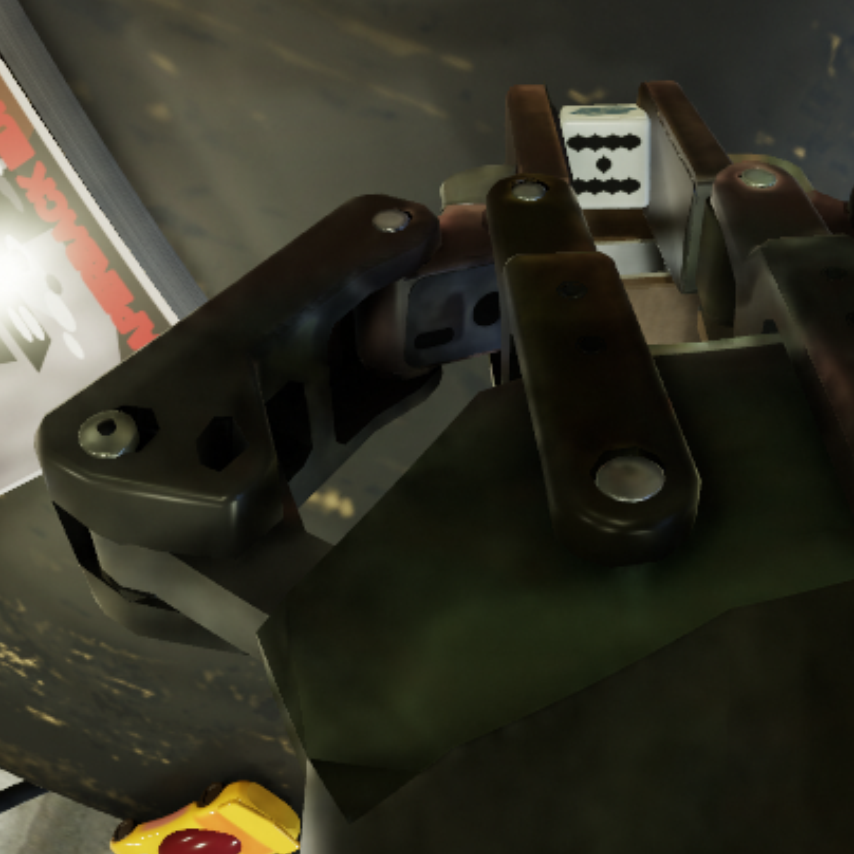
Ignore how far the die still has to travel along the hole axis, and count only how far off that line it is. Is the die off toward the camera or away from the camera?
away from the camera
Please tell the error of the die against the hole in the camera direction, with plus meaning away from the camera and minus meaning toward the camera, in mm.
+3.5 mm
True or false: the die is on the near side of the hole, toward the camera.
False
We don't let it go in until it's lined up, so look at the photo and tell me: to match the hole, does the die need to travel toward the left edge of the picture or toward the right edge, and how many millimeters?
Toward the right edge, 4.5 mm
